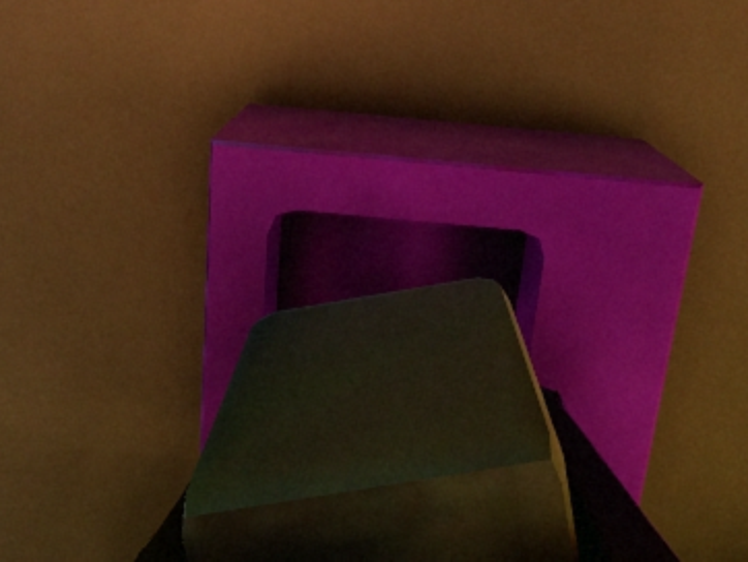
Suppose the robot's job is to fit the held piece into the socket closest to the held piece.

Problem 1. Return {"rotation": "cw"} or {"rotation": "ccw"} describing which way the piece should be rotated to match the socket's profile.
{"rotation": "cw"}
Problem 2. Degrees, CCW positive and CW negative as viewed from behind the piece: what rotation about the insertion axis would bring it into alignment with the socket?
-16°
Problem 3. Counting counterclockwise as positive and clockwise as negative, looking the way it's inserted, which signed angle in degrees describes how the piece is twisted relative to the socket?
16°
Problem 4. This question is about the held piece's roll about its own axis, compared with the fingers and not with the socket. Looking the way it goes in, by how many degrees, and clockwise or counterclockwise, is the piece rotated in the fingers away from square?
It's rotated 9° counterclockwise away from square.
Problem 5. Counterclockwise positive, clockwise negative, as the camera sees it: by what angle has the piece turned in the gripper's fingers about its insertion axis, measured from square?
9°
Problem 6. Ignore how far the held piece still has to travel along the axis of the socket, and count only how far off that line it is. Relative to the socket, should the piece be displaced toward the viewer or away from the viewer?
Toward the viewer
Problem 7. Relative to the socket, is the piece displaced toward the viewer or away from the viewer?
Away from the viewer
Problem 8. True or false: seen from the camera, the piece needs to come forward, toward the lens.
True
